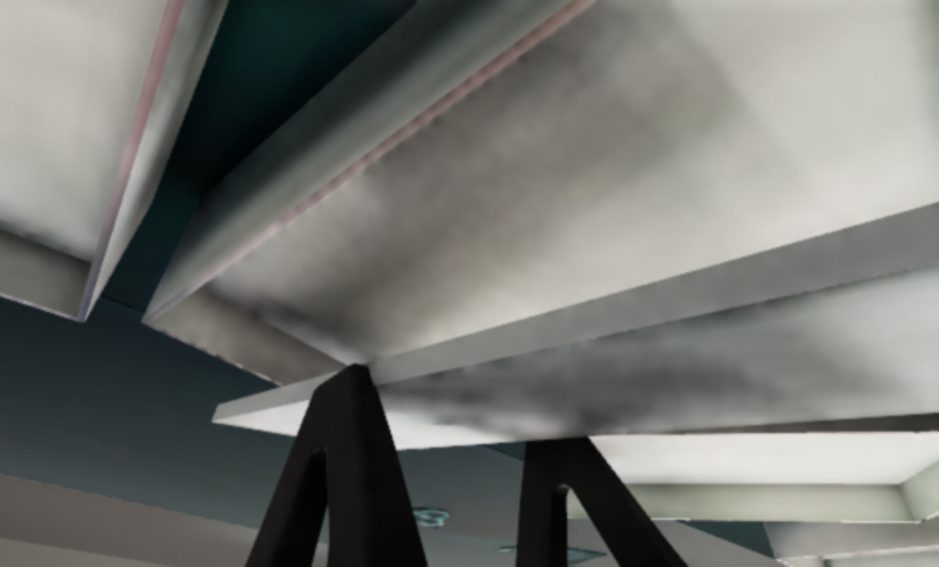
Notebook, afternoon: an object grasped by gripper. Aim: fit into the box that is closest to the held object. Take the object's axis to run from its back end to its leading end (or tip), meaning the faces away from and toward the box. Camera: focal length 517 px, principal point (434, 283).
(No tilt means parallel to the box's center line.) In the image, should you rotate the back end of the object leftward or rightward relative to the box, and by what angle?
Rightward, 3°

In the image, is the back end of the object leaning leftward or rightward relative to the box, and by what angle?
Leftward, 3°

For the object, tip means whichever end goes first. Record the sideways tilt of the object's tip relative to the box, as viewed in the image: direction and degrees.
Right, 3°

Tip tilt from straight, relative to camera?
13° toward the camera.

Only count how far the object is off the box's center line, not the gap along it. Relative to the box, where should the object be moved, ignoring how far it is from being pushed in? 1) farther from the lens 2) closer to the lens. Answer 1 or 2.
1

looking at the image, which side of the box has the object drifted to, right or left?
left

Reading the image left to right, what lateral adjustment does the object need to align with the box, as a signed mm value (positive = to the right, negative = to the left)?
+10.5 mm
